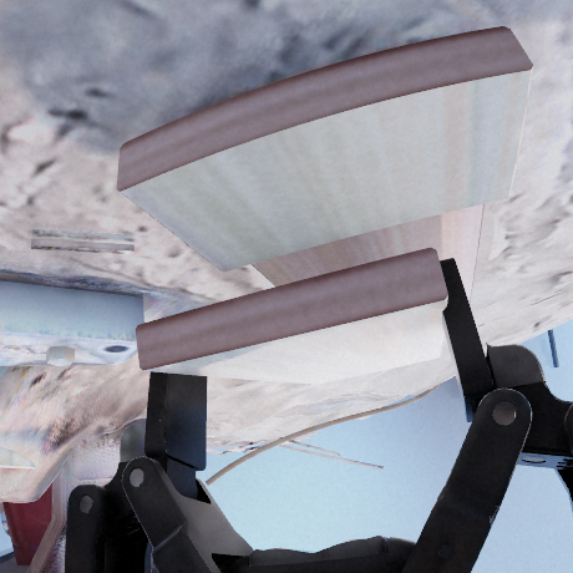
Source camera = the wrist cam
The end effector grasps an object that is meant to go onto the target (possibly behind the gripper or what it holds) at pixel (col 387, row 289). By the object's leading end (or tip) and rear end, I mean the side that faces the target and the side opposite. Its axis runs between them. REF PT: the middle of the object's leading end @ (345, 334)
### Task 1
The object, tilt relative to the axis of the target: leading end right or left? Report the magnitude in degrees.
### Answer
1° left
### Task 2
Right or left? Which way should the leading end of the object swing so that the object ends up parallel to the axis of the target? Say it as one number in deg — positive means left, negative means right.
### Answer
-1
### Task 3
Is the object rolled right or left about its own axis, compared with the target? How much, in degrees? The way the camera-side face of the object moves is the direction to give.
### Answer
0°
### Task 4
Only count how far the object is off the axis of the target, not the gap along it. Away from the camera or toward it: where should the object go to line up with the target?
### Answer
Toward it
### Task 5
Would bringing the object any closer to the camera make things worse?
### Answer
No
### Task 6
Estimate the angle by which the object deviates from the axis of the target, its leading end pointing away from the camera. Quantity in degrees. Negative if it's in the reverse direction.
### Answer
-6
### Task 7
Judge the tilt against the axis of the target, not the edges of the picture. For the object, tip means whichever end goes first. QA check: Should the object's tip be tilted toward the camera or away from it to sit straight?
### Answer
The tip should be tilted 6° away from the camera.
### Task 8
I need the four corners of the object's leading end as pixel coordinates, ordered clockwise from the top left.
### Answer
(134, 325), (435, 246), (437, 337), (313, 365)
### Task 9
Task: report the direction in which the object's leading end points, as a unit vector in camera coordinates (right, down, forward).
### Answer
[-0.19, -0.96, 0.20]
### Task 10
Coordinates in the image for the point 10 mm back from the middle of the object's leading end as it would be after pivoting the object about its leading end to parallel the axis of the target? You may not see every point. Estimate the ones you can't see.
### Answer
(349, 357)
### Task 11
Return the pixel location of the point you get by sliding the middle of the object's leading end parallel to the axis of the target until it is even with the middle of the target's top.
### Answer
(339, 301)
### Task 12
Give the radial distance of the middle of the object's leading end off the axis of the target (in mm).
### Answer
21.0
